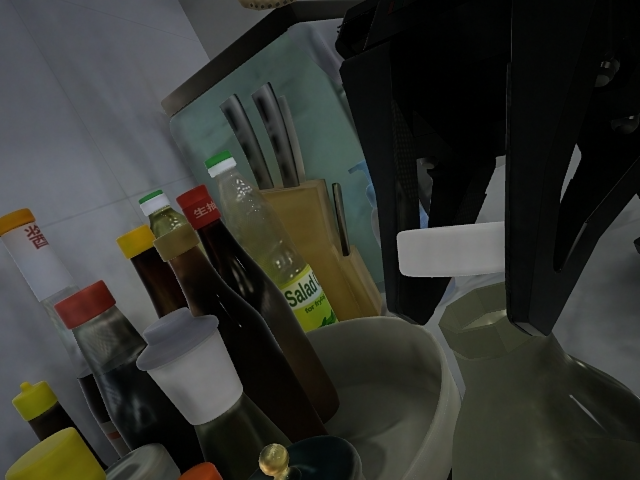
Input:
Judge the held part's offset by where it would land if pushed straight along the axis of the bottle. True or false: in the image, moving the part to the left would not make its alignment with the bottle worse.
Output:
False

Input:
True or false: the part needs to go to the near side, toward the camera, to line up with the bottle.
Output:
False

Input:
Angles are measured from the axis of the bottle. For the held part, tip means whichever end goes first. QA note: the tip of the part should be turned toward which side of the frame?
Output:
Right

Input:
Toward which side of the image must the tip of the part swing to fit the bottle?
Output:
Right

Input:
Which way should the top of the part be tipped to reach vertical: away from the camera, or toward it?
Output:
toward

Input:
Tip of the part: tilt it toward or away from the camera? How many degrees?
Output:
Away, 14°

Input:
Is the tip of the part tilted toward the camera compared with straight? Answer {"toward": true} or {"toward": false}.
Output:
{"toward": true}
